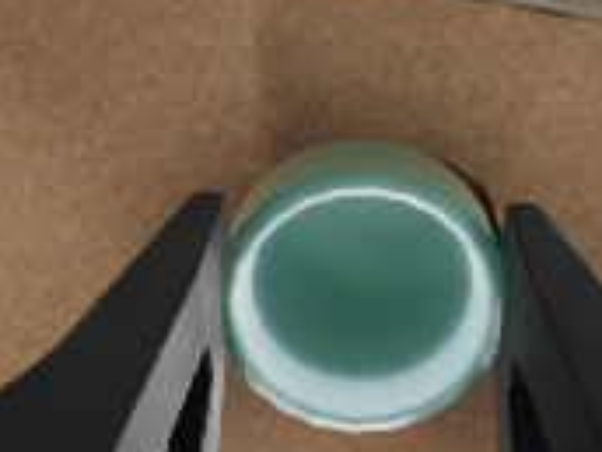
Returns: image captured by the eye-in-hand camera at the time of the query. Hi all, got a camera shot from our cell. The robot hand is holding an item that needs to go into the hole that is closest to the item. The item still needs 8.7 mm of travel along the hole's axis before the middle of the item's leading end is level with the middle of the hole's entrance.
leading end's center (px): (361, 266)
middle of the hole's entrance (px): (384, 274)
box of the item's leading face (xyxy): [226, 138, 495, 383]
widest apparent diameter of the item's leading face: 269 px
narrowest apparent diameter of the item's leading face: 244 px
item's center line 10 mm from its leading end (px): (362, 302)
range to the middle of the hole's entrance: 13.2 cm
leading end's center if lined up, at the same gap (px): (393, 303)
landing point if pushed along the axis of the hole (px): (353, 238)
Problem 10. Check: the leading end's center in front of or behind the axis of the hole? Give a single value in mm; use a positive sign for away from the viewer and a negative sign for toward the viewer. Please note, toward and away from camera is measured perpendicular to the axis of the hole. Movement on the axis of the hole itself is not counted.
-5.2
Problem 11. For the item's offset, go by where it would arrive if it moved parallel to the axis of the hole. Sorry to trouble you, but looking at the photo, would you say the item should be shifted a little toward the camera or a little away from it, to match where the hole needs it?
away
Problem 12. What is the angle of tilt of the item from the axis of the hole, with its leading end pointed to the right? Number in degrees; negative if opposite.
4.9
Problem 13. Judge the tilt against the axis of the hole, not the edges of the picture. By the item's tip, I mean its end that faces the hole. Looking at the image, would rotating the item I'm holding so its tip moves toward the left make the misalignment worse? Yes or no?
No
